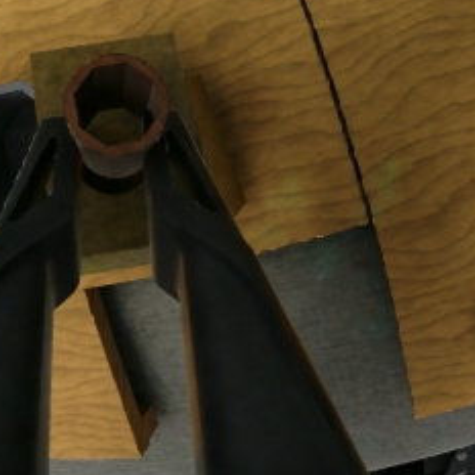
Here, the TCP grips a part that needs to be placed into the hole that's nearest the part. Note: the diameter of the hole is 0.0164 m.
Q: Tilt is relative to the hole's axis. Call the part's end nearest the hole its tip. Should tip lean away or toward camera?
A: toward

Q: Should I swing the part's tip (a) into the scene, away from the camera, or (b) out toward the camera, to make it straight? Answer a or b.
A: b

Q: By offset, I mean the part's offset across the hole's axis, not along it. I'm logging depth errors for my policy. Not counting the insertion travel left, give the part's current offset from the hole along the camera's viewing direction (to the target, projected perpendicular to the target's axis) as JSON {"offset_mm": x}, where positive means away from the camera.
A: {"offset_mm": -2}

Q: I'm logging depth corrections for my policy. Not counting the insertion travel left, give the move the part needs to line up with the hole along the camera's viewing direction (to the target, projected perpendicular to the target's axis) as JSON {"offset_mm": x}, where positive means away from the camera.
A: {"offset_mm": 2}

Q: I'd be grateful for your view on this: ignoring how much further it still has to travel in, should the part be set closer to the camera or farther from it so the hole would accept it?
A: farther
